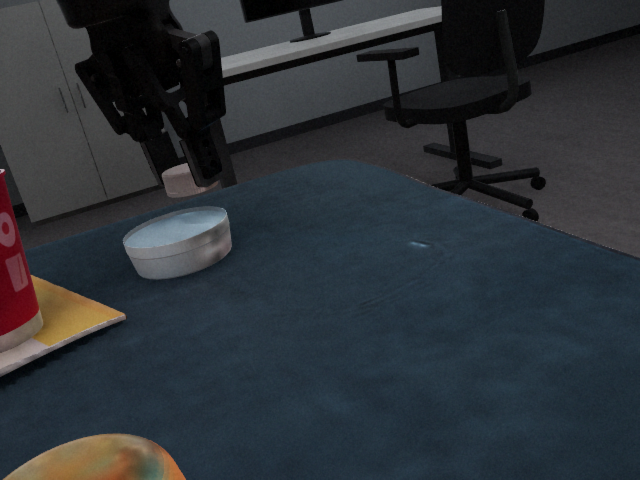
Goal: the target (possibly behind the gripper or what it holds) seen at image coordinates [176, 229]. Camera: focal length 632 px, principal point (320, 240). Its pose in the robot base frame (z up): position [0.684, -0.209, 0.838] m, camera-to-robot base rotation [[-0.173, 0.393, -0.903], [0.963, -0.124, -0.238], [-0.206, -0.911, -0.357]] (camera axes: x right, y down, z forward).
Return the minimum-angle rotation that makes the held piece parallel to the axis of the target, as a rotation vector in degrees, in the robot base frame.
[0, 1, 0]
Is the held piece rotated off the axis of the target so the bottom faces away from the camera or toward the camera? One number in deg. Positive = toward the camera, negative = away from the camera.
+1
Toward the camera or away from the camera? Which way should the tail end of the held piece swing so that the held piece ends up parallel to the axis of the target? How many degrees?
Toward, 1 degree
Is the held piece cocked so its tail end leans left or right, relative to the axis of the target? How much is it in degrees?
Right, 1 degree
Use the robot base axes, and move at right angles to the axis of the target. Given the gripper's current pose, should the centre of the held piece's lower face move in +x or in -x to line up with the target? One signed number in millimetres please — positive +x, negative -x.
+19.3
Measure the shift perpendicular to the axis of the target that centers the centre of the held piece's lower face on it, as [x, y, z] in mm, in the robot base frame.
[19.3, -13.2, 0.0]
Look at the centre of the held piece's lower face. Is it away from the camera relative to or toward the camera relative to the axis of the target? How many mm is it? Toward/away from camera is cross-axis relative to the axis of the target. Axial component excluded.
Hard to tell from this view: probably between 4.0 mm away and 15.0 mm away. I'd look again from closer, or from another side.
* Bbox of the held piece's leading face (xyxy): [167, 180, 217, 197]
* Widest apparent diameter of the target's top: 106 px
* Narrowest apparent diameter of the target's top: 30 px
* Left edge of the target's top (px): (124, 244)
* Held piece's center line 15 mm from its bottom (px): (187, 170)
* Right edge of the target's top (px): (226, 215)
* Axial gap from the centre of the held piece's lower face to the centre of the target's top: 23.8 mm
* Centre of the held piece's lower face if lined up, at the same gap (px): (167, 200)
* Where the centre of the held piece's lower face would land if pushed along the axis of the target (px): (201, 218)
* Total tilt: 1 degree
